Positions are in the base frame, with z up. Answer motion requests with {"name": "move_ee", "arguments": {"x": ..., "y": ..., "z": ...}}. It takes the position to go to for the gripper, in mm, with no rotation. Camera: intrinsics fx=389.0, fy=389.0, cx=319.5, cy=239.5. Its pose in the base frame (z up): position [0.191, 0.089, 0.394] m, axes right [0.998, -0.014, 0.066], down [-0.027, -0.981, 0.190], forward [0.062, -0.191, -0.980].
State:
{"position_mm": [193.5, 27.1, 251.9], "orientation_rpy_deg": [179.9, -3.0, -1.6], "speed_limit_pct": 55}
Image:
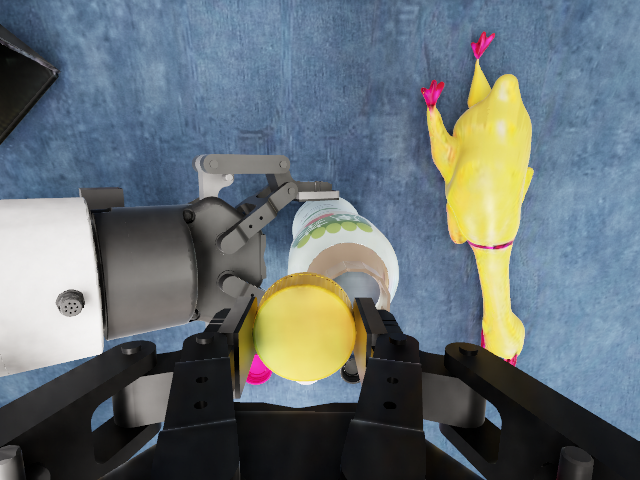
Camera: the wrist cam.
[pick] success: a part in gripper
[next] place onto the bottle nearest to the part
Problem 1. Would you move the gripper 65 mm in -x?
{"name": "move_ee", "arguments": {"x": 128.5, "y": 27.1, "z": 251.9}}
